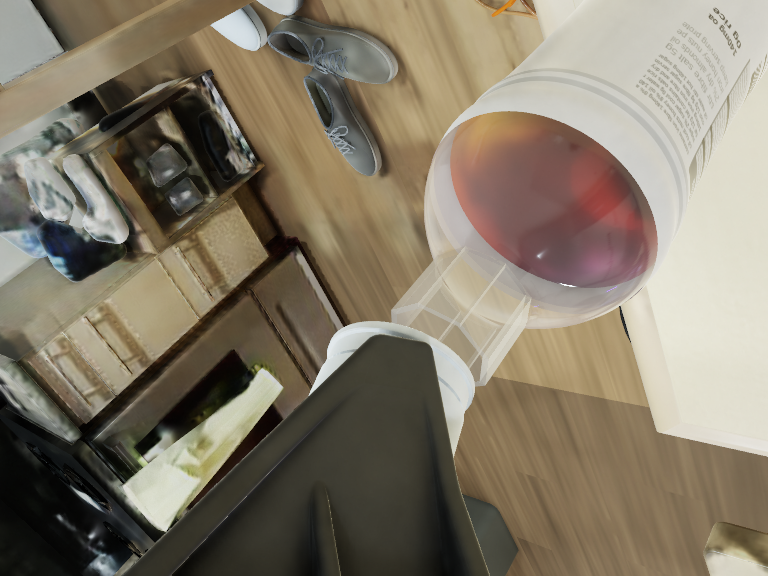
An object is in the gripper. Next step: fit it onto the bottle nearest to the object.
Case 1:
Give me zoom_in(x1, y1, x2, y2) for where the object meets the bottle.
zoom_in(270, 180, 500, 410)
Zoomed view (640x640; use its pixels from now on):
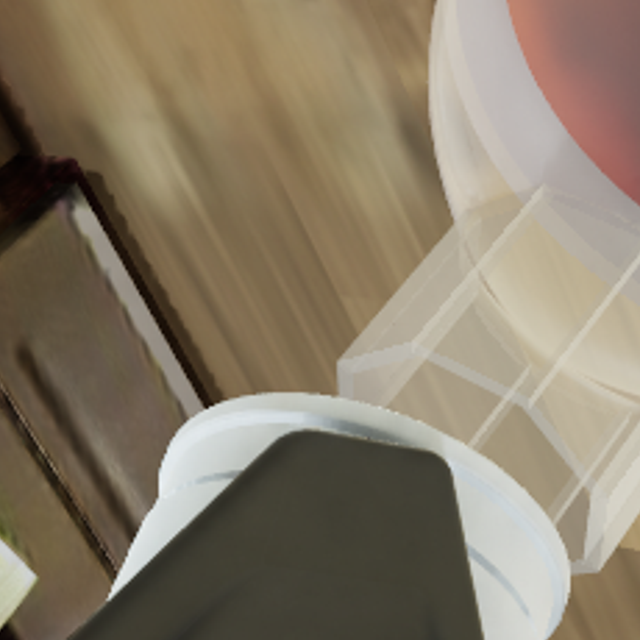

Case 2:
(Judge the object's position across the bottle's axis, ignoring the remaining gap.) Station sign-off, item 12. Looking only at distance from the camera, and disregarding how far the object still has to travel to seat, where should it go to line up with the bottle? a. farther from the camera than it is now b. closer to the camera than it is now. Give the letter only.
a
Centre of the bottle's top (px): [464, 466]
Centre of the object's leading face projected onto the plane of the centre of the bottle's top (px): [437, 437]
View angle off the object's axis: 58°

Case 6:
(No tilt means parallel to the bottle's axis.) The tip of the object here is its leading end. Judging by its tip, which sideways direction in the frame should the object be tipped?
Right
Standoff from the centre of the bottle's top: 10.3 mm
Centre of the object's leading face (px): [364, 528]
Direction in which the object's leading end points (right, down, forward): [0.32, -0.73, 0.61]
